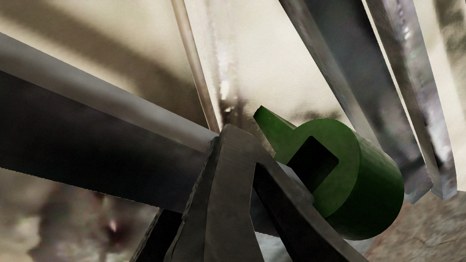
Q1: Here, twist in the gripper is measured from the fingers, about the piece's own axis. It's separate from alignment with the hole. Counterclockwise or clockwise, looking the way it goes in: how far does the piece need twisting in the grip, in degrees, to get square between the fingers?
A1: clockwise, 15 degrees

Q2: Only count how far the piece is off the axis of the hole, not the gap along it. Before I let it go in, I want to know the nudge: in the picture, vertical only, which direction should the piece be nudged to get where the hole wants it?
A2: Up
